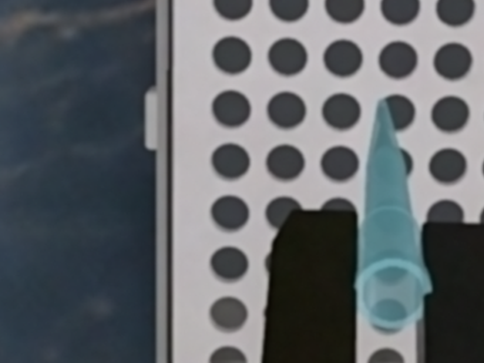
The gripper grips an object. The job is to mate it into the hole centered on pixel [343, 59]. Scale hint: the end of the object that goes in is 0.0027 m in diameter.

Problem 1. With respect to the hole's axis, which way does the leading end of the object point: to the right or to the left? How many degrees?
1° right
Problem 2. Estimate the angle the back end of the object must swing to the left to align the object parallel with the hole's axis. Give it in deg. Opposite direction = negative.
-1
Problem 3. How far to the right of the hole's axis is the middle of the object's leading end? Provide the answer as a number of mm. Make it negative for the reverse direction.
6.9
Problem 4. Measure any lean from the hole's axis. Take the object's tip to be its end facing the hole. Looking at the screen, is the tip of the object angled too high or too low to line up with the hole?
Too high
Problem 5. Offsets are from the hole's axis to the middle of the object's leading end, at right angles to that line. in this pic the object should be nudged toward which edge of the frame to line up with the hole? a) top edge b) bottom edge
a
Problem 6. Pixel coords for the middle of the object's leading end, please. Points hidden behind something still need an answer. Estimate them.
(381, 102)
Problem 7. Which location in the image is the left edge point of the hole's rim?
(322, 59)
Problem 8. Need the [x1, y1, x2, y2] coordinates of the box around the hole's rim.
[322, 39, 363, 78]
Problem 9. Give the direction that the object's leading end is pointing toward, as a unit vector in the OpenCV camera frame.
[-0.03, -0.25, 0.97]
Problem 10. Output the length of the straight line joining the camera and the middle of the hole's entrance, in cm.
20.8 cm
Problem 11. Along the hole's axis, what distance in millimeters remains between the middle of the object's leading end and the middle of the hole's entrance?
Can't tell exactly when looking along the axis: probably 9 to 31 mm. A side view would help.
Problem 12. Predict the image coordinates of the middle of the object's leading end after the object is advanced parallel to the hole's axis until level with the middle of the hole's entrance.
(379, 87)
